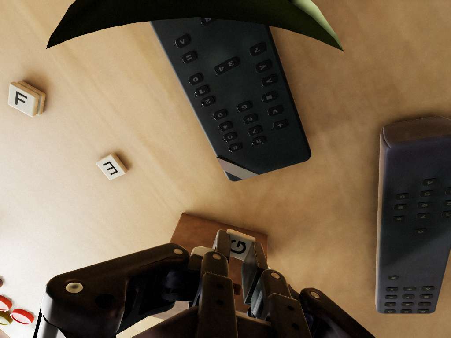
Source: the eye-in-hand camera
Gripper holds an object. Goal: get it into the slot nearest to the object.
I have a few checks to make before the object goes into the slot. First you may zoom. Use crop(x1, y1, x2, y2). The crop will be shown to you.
crop(180, 210, 280, 310)
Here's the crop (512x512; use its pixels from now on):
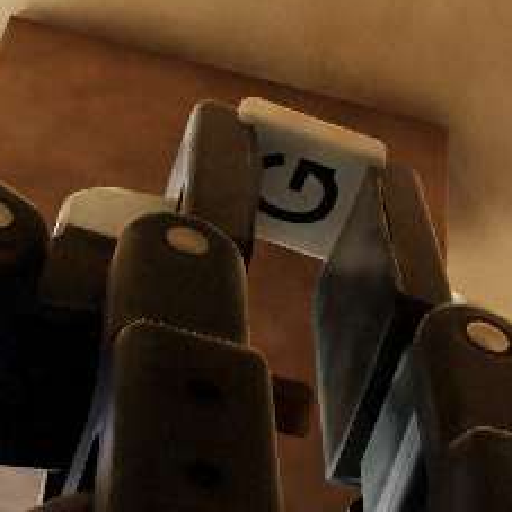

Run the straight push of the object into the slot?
Not yet. Swing the object's rear end 5 degrees left and 6 degrees to the near side, pivoting on its leading end. Shift the object 1.7 mm right and 5.6 mm to the near side. Then slide it straight in.

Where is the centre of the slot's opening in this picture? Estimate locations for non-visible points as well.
(230, 390)

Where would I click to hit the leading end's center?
(268, 232)

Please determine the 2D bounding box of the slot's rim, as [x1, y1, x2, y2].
[141, 343, 315, 440]

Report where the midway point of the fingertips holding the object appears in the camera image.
(281, 202)

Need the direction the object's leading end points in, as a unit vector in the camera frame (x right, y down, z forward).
[-0.30, 0.84, 0.46]

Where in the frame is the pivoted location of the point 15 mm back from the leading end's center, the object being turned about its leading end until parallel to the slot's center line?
(294, 153)

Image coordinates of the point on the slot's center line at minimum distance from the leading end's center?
(270, 271)

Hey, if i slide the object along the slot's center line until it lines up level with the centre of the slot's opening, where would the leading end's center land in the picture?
(229, 351)

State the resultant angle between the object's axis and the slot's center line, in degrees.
8 degrees
